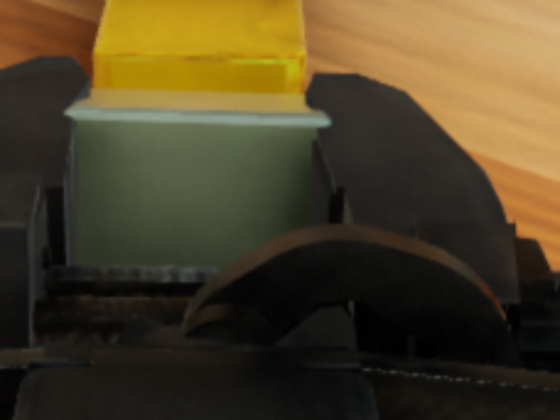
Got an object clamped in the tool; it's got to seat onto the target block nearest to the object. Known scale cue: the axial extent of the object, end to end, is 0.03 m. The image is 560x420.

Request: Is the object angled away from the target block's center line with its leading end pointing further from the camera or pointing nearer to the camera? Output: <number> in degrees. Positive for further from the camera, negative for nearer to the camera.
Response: +18
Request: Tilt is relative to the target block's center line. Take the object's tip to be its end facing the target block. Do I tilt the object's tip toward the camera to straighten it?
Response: Yes.
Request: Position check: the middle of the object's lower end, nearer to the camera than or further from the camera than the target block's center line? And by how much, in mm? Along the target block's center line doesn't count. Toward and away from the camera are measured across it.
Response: further, 0.1 mm
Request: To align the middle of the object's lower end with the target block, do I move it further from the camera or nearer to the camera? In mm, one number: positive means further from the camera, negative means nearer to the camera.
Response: -0.1
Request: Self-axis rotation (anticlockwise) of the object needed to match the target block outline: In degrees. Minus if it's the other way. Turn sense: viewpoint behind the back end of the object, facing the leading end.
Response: +1
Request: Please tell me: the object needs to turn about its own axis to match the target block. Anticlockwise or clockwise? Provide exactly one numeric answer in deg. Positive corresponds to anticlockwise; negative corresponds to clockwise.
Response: +1
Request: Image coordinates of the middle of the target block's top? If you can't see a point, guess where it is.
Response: (199,154)
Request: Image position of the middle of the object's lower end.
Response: (197,204)
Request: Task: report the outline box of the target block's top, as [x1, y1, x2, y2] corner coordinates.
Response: [94, 53, 304, 250]
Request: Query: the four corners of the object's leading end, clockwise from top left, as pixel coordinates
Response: (85,87), (315,94), (306,319), (81,311)
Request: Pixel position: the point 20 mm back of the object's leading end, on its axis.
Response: (194,229)
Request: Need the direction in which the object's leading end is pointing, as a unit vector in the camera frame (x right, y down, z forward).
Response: [0.01, -0.13, 0.99]
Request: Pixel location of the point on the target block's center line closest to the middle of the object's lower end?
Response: (195,202)
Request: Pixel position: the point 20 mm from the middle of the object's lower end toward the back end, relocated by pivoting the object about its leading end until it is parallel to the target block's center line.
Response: (191,280)
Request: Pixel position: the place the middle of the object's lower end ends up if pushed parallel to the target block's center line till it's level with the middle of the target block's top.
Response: (200,155)
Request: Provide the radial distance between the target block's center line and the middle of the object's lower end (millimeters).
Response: 0.3 mm
